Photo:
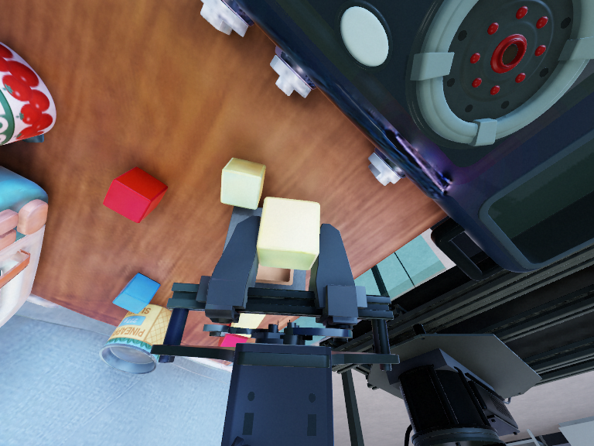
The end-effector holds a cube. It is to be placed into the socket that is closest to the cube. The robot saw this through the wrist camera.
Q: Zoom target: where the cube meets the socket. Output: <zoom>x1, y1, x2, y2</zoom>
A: <zoom>220, 210, 340, 330</zoom>
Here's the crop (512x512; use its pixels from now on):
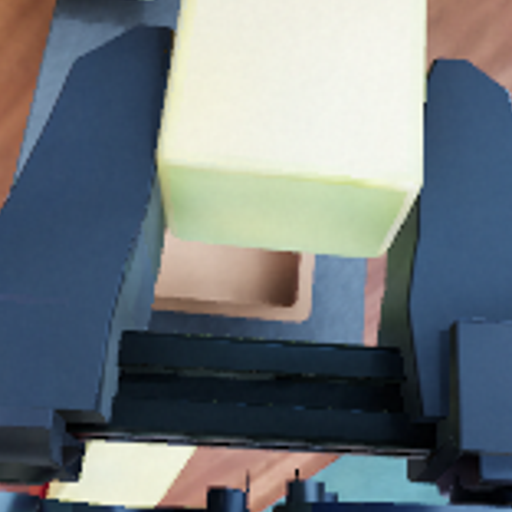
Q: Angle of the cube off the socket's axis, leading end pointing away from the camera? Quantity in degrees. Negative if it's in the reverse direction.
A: 1
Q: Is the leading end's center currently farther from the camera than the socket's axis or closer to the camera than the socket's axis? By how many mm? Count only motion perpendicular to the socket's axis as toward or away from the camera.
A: Closer, 4.7 mm
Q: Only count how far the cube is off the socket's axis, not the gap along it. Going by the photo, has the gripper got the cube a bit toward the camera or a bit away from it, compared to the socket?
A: A bit toward the camera, 4.7 mm.
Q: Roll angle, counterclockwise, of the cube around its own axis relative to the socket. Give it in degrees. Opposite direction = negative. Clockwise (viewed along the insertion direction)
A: 0
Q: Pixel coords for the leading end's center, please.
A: [285, 152]
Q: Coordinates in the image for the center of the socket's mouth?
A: [213, 209]
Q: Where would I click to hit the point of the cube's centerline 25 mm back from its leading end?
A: [297, 71]
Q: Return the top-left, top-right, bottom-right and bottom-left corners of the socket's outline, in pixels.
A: [136, 118], [310, 135], [296, 308], [105, 291]
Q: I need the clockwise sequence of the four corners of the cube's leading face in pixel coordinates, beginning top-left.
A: [196, 51], [391, 71], [383, 262], [167, 243]
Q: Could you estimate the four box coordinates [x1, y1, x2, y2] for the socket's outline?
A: [105, 118, 310, 308]
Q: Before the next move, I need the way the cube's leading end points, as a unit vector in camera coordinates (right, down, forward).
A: [-0.09, 0.47, 0.88]
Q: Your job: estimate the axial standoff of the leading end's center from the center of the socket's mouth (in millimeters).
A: 38.3 mm
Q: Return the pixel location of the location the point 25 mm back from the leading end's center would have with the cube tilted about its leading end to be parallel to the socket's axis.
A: [297, 69]
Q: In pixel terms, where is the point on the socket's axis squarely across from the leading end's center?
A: [209, 118]
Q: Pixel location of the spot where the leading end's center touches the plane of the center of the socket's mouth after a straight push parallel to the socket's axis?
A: [273, 237]
